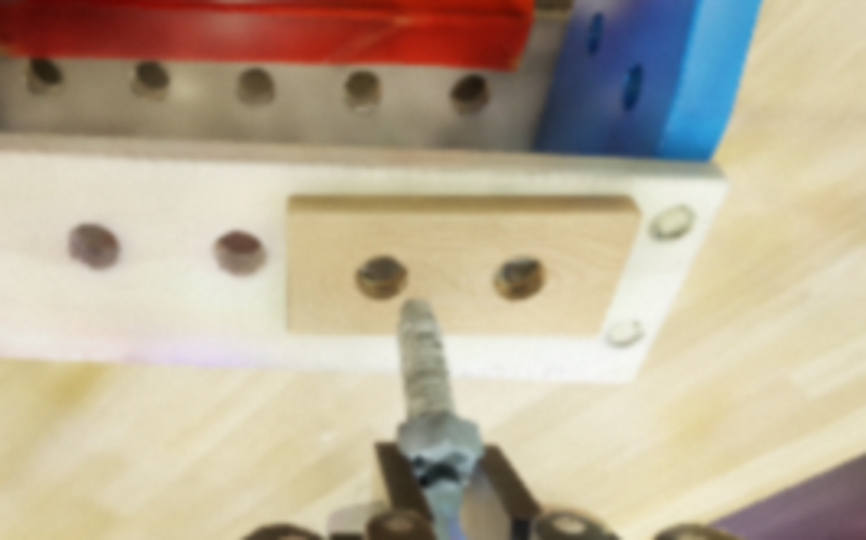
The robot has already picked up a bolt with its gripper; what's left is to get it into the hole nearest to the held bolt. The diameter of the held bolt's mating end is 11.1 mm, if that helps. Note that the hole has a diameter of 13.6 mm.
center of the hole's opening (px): (381, 279)
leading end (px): (415, 308)
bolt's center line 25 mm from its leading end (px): (425, 381)
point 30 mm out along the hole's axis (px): (388, 353)
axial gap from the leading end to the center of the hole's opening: 8 mm
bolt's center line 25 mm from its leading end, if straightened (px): (424, 373)
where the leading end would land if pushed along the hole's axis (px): (412, 289)
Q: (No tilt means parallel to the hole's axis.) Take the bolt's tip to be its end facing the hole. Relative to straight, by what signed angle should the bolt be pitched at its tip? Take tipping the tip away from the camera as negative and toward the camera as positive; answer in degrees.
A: -6°
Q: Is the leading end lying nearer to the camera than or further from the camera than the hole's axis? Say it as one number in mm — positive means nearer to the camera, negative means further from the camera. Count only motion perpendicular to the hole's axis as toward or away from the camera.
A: -5
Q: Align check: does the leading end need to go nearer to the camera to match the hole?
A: yes
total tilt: 6°
